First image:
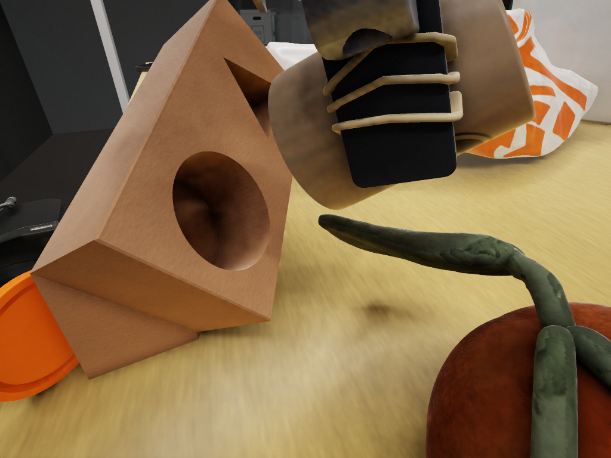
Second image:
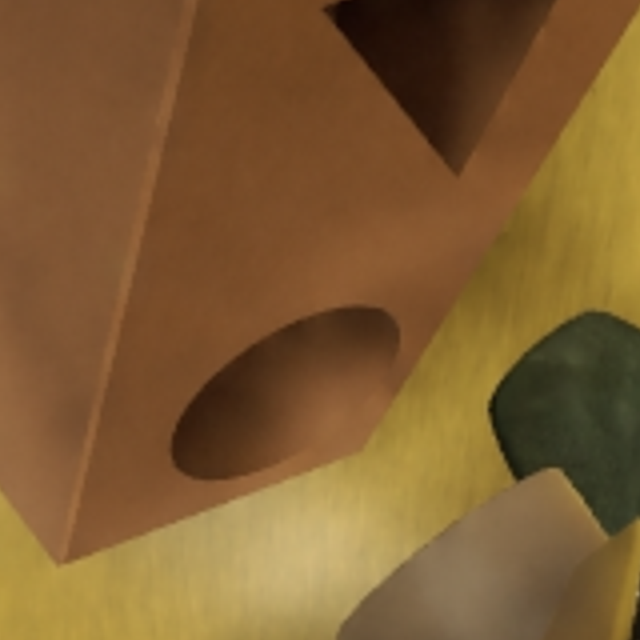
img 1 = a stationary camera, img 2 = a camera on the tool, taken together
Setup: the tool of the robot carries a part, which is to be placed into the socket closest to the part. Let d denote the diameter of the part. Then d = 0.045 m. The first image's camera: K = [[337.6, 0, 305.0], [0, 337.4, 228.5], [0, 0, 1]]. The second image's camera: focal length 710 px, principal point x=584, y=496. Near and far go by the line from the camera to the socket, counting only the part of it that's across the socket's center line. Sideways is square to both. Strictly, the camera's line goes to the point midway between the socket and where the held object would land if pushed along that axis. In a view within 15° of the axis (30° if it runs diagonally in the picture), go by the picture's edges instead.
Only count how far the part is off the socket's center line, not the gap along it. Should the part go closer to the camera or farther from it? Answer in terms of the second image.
Farther

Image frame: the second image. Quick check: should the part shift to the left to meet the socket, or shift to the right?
It should shift to the left.

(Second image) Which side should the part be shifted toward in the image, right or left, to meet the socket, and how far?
Left, 3.8 mm
